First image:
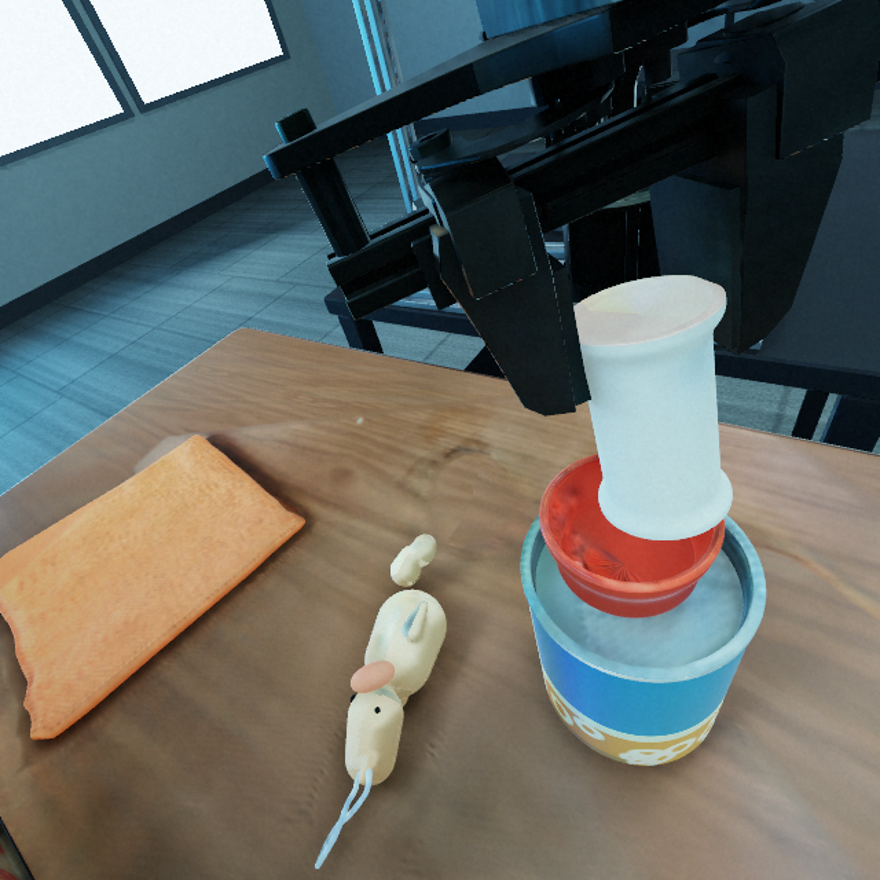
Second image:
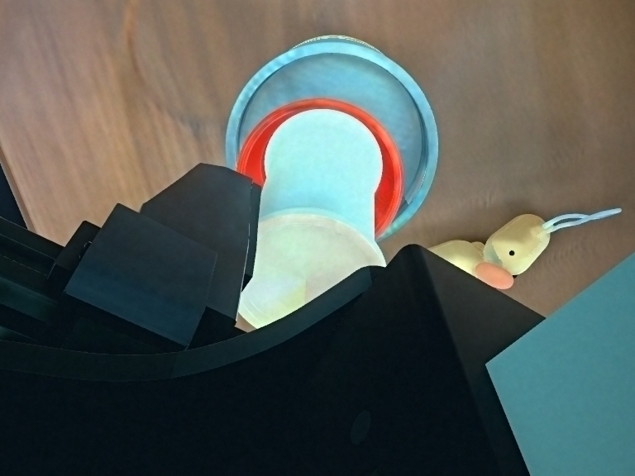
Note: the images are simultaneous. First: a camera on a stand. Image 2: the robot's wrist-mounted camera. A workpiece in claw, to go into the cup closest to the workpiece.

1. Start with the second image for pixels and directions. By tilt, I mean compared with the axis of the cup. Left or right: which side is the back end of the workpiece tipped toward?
Left
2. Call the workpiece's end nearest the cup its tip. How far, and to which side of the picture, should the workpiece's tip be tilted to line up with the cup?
2° to the left
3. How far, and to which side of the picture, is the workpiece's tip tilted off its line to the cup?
2° to the right
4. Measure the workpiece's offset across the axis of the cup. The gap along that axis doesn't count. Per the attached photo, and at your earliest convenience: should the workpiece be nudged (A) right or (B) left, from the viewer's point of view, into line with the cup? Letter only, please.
B
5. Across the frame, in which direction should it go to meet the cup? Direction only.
left
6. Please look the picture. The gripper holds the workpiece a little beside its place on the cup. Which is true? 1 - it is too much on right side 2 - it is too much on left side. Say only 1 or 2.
1
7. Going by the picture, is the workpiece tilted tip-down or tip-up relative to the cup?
tip-up
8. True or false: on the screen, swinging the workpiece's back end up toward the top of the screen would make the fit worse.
False
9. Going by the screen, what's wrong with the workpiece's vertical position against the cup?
It's high
